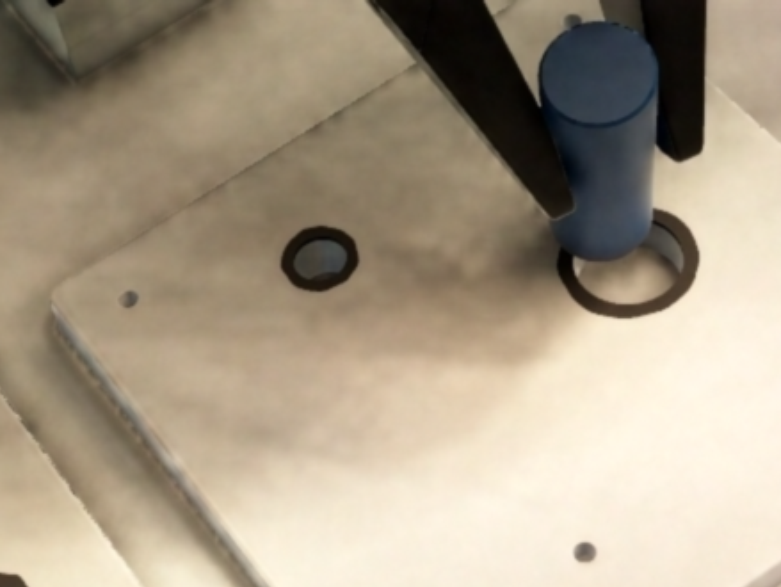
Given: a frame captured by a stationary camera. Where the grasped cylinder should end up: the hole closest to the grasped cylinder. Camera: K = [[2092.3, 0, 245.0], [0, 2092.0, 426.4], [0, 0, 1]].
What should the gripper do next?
Tilt the grasped cylinder's tail end 14° away from the viewer, pivoting on its bottom. Shift the grasped cylinder 4 mm to the right and 6 mm toward the viewer. Then push it straight in.

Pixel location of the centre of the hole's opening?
(628, 259)

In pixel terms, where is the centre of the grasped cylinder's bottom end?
(600, 215)

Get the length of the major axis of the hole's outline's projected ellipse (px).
110

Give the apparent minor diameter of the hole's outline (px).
88

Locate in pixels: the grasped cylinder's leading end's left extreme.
(548, 218)

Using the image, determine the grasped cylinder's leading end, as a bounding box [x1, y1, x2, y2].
[548, 169, 652, 263]

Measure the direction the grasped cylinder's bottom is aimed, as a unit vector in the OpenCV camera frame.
[0.17, 0.30, 0.94]

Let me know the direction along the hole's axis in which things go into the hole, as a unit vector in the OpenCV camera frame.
[0.17, 0.53, 0.83]

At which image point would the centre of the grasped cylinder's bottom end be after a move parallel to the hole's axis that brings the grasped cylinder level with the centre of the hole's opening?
(601, 232)

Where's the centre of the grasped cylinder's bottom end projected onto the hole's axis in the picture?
(627, 242)
